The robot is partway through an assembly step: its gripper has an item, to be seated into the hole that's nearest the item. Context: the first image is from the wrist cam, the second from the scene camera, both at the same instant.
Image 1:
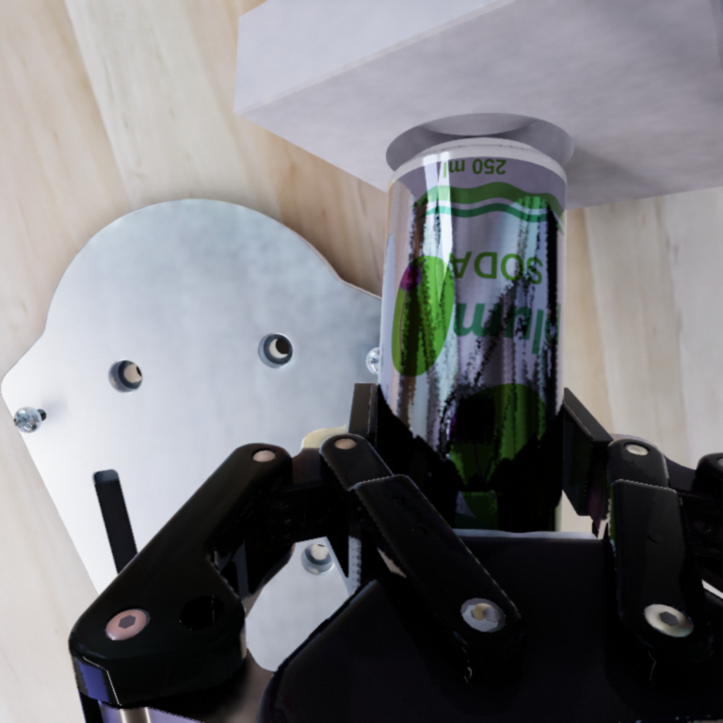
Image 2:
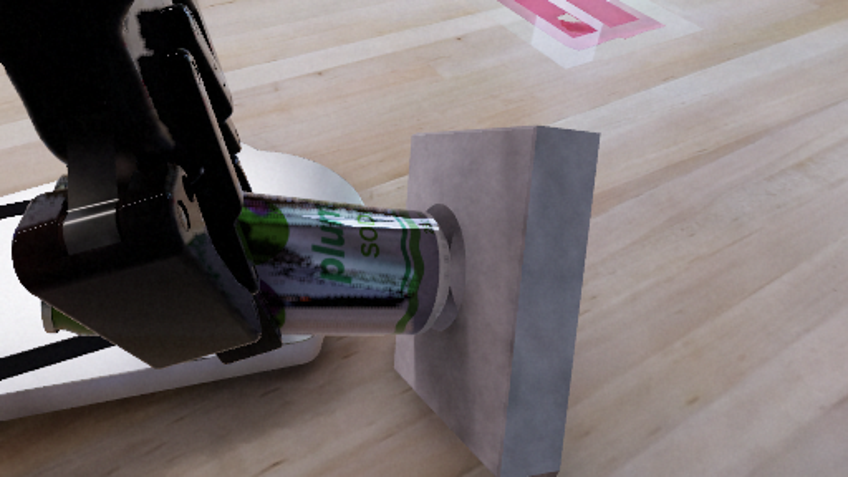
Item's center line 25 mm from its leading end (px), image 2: [373, 270]
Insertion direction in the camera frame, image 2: [0.91, 0.02, 0.40]
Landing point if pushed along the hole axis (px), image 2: [433, 273]
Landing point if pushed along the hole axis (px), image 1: [475, 163]
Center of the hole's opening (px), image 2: [436, 266]
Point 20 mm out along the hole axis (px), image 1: [474, 224]
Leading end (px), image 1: [474, 174]
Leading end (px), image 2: [426, 273]
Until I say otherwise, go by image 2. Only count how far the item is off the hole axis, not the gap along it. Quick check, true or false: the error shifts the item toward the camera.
False
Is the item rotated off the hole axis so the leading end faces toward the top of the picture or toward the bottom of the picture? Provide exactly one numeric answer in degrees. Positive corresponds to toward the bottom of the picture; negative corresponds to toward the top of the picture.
3
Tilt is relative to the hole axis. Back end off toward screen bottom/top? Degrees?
Toward screen top, 3°
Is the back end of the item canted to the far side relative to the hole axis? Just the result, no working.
No
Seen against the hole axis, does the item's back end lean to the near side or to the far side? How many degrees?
3 deg to the near side
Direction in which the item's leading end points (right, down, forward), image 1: [0.05, -0.99, 0.10]
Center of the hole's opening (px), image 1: [476, 158]
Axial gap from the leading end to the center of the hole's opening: 3 mm
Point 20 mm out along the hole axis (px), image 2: [392, 266]
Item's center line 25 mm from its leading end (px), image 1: [472, 253]
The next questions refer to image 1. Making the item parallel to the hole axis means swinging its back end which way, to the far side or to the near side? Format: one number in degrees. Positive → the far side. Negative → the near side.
4
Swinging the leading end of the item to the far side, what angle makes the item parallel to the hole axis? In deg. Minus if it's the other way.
-4
